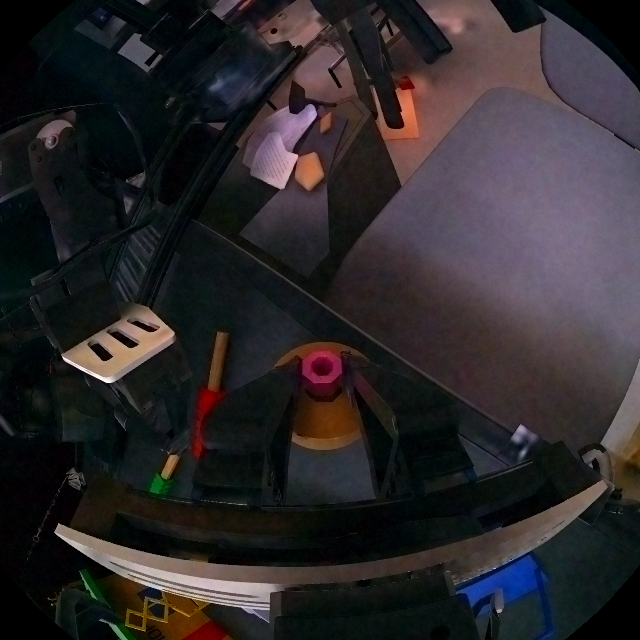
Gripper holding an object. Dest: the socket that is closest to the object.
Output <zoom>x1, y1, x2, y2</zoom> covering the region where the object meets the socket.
<zoom>280, 330, 380, 430</zoom>
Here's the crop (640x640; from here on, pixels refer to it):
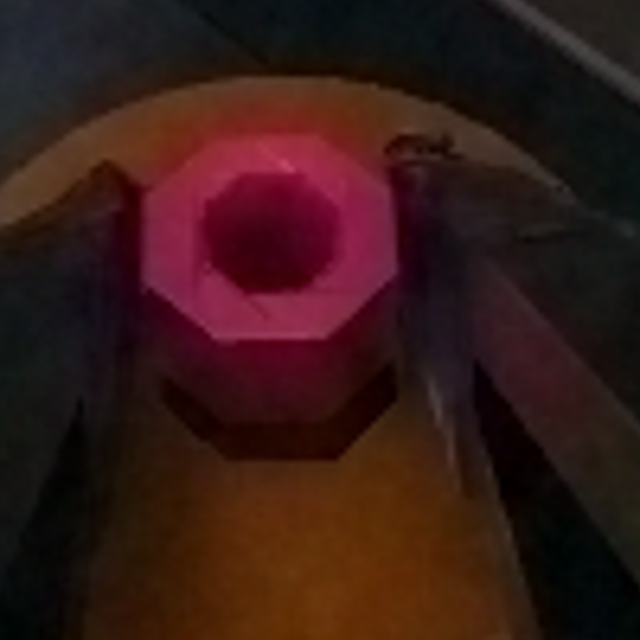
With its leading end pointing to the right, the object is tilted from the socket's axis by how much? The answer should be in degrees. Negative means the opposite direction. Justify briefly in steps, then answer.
Leading end at [272, 321]
10 mm back along its center line: [270, 254]
If it were straight, that would be at [270, 254]
The difference has a component of 0.3 px to the left
At about 12.47 px/mm, that's 0.3 / 12.47 = 0.0 mm
Its rear end leans asin(0.0 / 10) = 0° that way
=> 0
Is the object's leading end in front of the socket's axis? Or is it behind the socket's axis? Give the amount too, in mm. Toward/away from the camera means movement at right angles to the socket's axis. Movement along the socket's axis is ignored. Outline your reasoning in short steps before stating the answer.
Leading end at [272, 321], socket at [279, 354]
Gap along the axis ≈ 2.4 mm
Pushed straight in, it lands at [273, 336]
Its miss has a component of 17.6 px away from the viewer
Scale that way ≈ 9.83 px/mm
Offset = 17.6 / 9.83 = 1.8 mm
=> Behind, 1.8 mm
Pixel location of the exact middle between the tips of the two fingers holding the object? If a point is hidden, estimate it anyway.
[265, 193]
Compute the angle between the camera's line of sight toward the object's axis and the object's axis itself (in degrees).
33 deg
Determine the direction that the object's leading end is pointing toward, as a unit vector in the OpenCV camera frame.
[0.02, 0.71, 0.70]
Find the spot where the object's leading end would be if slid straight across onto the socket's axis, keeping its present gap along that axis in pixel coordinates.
[278, 339]
